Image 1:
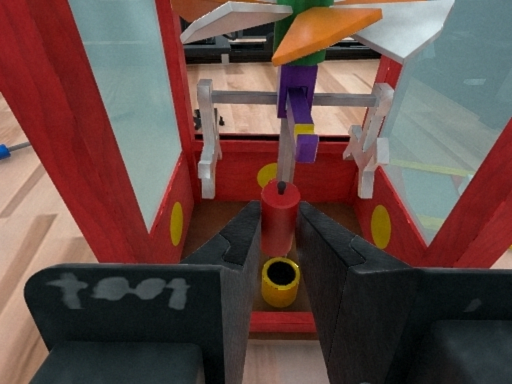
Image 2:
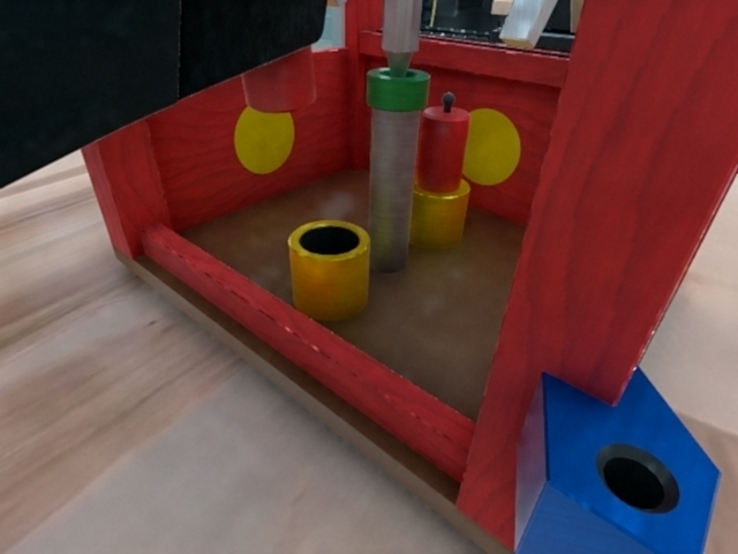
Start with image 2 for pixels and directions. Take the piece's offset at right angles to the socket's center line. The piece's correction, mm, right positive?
9.1 mm
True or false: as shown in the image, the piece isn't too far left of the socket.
False
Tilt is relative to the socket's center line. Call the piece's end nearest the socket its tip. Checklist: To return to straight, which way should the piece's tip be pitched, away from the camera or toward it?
The tip should be pitched 3° toward the camera.
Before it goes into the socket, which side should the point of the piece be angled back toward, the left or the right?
It should be angled back toward the left.
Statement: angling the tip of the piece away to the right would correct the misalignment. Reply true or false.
false
